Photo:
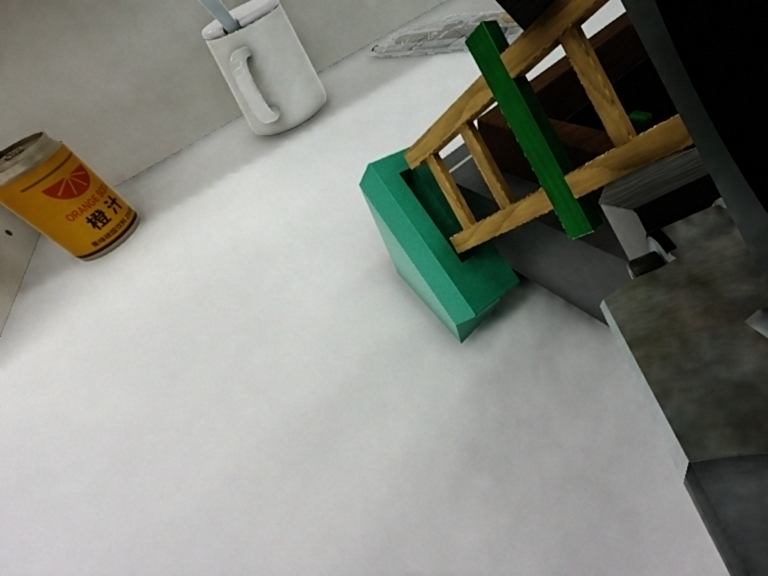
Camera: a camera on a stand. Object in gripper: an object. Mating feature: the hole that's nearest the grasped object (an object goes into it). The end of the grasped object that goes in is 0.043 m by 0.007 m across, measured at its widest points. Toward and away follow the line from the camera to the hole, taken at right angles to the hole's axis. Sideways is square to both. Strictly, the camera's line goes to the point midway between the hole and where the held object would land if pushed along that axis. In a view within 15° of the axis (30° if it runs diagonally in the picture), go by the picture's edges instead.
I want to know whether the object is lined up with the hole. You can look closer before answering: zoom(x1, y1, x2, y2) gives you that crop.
zoom(310, 0, 710, 400)
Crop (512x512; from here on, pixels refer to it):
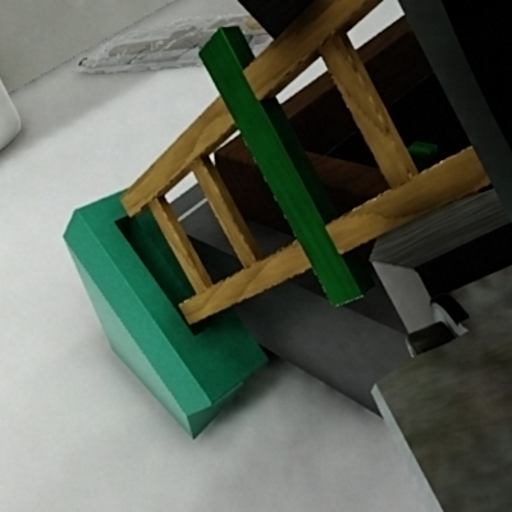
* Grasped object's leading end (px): [161, 258]
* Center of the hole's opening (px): [162, 273]
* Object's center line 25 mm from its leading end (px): [221, 216]
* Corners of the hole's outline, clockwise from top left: [113, 221], [131, 213], [211, 325], [194, 336]
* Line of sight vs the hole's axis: 40°
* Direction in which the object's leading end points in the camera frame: [-0.48, 0.23, 0.84]
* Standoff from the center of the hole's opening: 5.1 mm
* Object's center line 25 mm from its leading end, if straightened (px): [205, 206]
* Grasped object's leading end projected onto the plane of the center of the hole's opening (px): [154, 267]
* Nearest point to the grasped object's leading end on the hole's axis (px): [170, 265]
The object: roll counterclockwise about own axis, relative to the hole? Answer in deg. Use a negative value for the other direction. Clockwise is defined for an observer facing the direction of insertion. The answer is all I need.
0
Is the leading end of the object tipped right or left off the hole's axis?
Left
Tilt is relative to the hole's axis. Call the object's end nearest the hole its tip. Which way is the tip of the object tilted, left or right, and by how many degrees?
Left, 10 degrees
